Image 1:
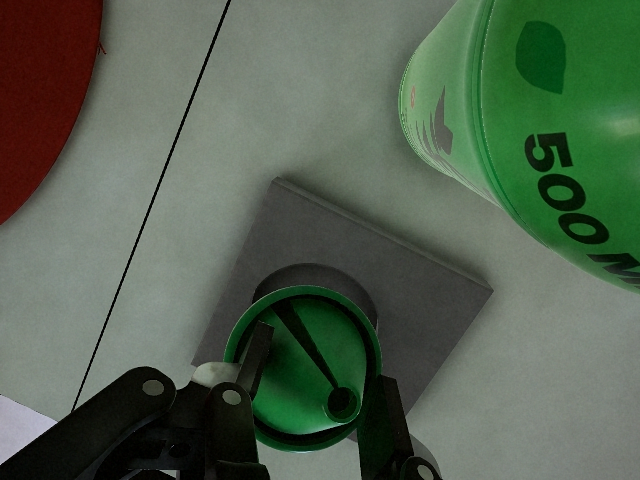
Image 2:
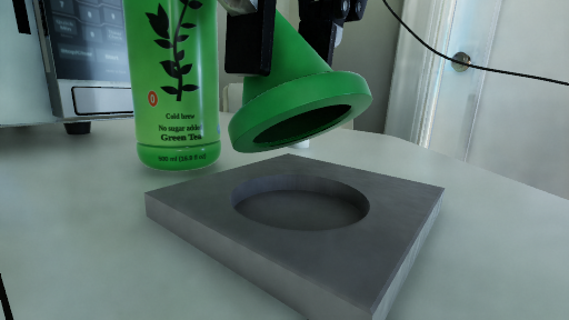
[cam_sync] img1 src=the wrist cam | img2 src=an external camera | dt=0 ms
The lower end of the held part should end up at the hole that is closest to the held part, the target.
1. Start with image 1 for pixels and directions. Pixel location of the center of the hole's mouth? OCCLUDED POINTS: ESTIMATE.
(311, 325)
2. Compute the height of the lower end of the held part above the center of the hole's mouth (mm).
35 mm
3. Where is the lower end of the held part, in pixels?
(302, 363)
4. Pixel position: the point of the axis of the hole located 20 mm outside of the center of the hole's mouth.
(306, 345)
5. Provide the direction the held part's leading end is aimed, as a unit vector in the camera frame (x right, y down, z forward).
[-0.21, 0.14, 0.97]
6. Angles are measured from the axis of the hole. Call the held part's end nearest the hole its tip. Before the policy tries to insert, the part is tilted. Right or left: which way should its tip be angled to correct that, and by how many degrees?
Right, 11 degrees
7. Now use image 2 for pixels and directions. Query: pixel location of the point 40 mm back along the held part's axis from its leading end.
(277, 55)
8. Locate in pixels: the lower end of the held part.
(302, 128)
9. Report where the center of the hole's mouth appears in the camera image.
(299, 195)
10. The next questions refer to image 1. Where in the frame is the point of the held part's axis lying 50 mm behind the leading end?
(327, 388)
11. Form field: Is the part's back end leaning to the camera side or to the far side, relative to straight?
The back end leans 29° to the camera side.
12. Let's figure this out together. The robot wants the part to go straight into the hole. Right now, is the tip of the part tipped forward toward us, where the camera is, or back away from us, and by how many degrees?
Back away from us, 29 degrees.
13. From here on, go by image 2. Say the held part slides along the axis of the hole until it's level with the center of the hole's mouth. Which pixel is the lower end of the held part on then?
(298, 195)
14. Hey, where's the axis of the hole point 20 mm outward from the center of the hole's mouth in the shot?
(301, 158)
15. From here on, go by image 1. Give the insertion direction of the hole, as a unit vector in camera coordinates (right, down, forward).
[0.10, -0.30, 0.95]
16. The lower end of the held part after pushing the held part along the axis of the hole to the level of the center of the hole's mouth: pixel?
(311, 324)
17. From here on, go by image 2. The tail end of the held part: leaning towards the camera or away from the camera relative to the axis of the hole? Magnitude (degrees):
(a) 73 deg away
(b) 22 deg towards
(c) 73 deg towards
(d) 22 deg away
d
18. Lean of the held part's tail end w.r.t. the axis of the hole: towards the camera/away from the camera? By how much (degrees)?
Away, 22 deg
